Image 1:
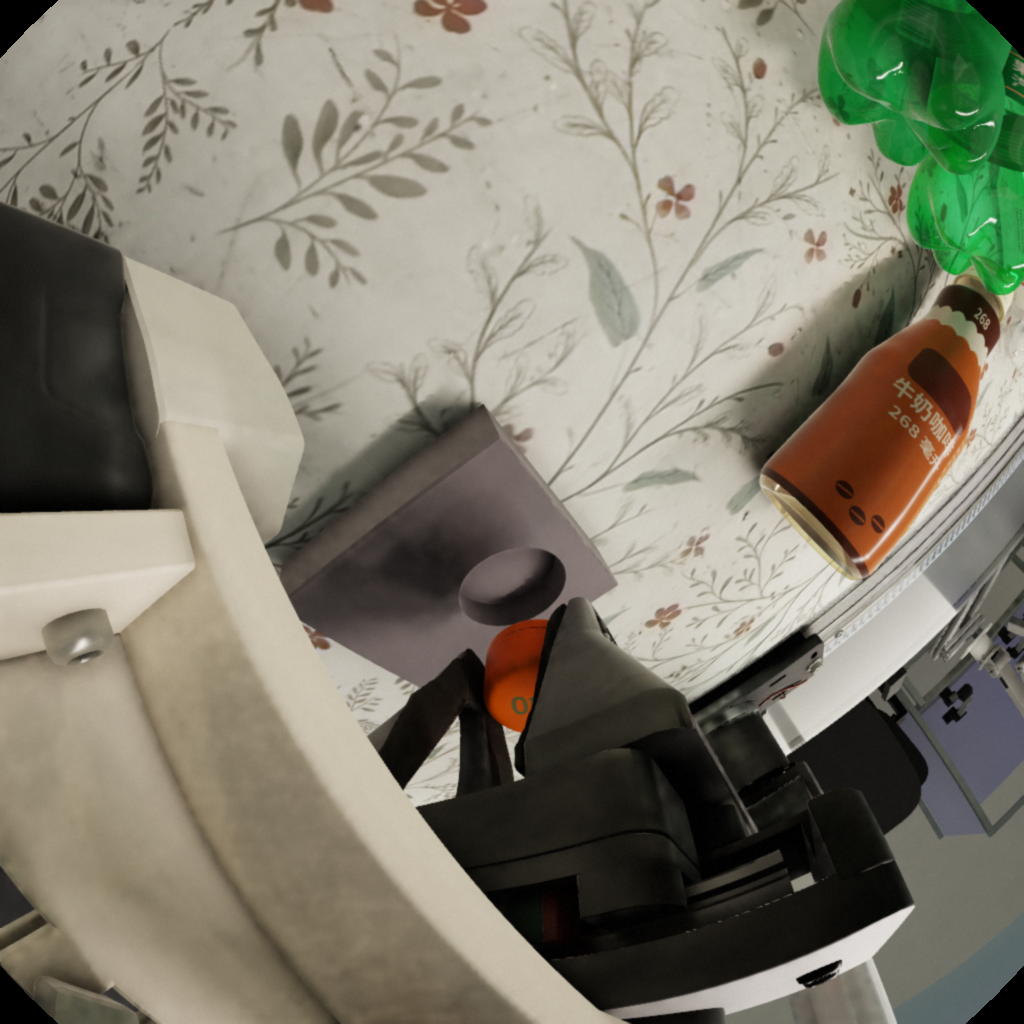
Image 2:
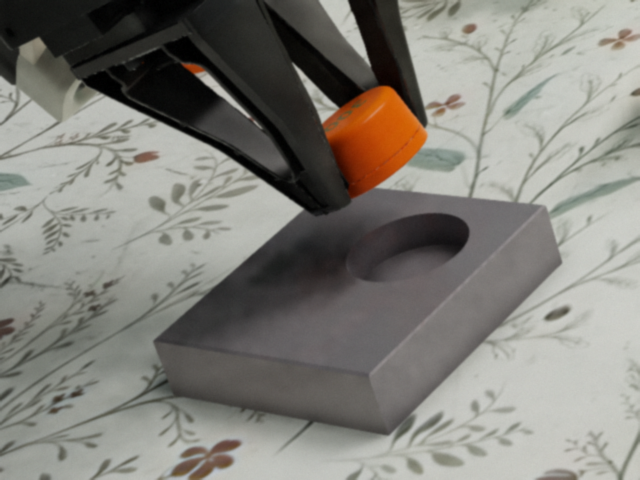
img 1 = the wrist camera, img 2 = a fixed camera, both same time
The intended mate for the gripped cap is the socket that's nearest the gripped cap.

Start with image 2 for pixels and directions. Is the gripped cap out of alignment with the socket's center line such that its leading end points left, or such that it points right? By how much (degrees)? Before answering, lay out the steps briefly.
Leading end at [383, 165]
10 mm back along its center line: [362, 137]
If it were straight, that would be at [373, 134]
The difference has a component of 11.7 px left
At about 3.64 px/mm, that's 11.7 / 3.64 = 3.2 mm
Its back end leans asin(3.2 / 10) = 19° that way, so its leading end points right
So: Right, 19°
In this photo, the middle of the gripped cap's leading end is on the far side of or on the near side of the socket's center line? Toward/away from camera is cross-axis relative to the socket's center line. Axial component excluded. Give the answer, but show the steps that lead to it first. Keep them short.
Image 2: leading end at [383, 165], socket at [407, 246]
Image 1: leading end at [538, 660], socket at [513, 589]
Let g be the gap along the axis, d the offset away from image 2's camera, and s the offset to the right in image 2
s ≈ 0.6 mm
In image 2 it looks 23.3 mm out along the axis: 0.89 g + 0.47 d = 23.3
In image 1 it looks 22.0 mm out along the axis: 0.75 g - 0.59 d + 0.29 s = 22.0
Solving: g = 27.4 mm, d = -2.2 mm
So: Near side
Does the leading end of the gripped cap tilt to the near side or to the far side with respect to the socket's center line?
Near side
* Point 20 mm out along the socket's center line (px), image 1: [530, 636]
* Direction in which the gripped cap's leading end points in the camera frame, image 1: [0.03, -0.39, 0.92]
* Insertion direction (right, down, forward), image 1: [-0.26, -0.59, 0.77]
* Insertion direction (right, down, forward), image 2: [0.29, 0.84, 0.45]
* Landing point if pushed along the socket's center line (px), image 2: [410, 249]
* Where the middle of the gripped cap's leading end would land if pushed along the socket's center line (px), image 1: [513, 594]
